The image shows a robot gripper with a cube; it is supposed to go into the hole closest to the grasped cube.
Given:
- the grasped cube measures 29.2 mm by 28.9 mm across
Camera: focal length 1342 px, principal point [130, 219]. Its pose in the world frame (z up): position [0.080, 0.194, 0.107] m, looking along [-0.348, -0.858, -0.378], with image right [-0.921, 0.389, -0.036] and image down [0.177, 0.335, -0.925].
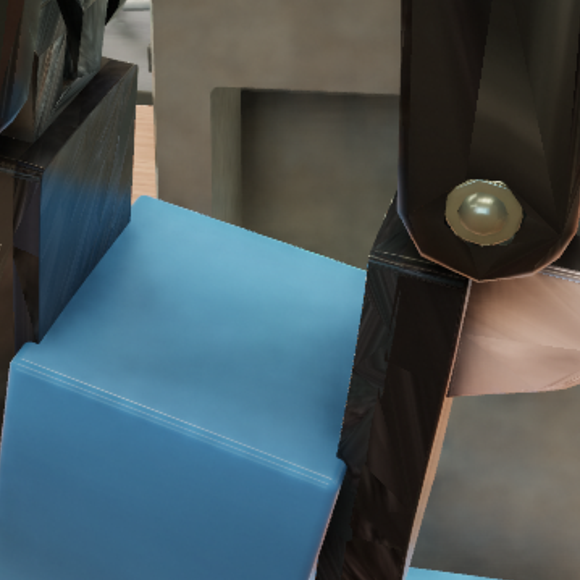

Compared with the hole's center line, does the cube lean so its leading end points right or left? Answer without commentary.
right
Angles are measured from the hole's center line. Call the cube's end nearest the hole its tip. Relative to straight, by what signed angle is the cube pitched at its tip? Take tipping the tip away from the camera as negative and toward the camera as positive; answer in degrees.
+10°
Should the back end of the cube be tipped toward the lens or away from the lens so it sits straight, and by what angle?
Toward the lens, 10°
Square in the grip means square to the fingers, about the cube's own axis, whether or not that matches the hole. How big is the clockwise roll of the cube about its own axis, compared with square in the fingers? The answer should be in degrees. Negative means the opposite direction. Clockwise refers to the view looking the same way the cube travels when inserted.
6
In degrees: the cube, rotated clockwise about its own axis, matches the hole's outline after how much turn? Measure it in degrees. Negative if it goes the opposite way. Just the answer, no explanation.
-14
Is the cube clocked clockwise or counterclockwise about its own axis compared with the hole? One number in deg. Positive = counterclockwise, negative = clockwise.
-14
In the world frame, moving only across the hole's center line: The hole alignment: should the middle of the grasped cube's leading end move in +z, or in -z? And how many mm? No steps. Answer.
+z, 0.2 mm
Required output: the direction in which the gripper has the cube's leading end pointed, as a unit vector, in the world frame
[-0.71, -0.69, 0.14]
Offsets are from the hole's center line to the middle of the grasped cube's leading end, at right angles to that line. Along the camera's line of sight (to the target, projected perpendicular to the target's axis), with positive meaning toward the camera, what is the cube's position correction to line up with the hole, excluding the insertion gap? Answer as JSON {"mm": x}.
{"mm": 1.7}
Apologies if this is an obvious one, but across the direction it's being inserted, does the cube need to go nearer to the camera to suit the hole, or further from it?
nearer
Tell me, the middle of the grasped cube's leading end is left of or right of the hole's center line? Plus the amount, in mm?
left, 4.4 mm
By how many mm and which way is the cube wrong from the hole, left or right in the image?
4.4 mm left
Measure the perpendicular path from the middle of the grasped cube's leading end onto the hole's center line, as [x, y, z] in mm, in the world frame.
[-3.6, 3.0, 0.2]
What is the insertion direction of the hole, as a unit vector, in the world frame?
[-0.63, -0.77, 0.00]
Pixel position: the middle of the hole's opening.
[342, 221]
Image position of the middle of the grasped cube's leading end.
[248, 348]
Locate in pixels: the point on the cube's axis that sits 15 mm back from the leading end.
[199, 437]
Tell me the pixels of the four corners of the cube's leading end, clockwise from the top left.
[140, 188], [419, 285], [348, 497], [103, 401]
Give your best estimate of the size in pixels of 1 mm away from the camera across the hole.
7.3
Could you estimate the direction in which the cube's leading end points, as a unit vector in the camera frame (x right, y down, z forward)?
[0.38, -0.49, 0.79]
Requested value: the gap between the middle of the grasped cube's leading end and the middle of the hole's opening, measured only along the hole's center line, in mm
35.8 mm
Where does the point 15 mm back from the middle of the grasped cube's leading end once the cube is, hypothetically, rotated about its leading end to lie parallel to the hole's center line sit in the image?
[215, 421]
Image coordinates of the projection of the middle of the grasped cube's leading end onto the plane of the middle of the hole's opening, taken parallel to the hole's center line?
[305, 220]
